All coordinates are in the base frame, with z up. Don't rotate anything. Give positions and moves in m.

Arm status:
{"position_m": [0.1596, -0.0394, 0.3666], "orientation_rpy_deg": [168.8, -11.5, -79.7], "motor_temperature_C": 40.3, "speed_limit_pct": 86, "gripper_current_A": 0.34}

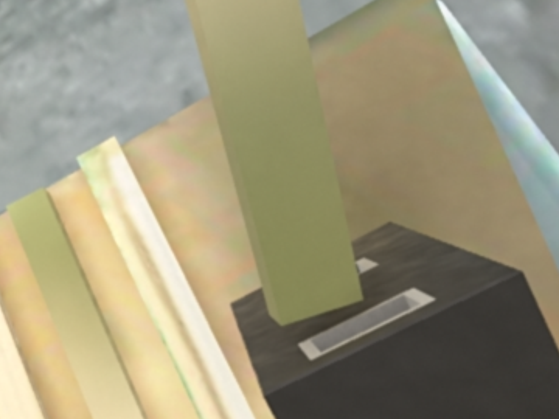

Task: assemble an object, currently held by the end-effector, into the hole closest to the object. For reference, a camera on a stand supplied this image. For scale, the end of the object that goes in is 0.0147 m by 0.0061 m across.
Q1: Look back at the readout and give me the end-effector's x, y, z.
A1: [0.1596, -0.0394, 0.3666]
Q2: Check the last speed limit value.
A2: 86%
